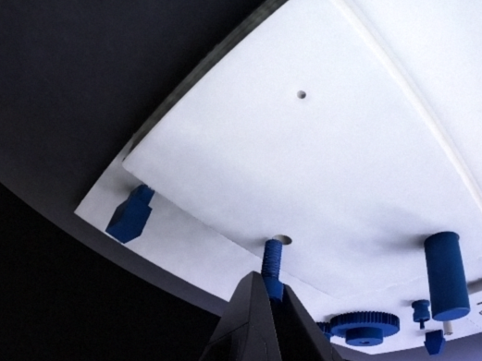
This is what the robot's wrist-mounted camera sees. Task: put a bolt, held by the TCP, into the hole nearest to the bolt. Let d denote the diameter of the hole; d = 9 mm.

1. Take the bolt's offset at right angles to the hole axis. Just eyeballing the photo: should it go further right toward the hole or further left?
It should go further right.
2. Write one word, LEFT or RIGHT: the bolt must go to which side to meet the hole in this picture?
RIGHT
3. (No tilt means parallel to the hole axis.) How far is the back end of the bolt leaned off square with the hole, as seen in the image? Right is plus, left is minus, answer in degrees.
2°
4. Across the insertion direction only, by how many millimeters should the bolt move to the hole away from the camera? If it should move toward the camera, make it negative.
-3.1 mm
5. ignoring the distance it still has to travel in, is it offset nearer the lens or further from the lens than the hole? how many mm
further from the lens, 3.1 mm
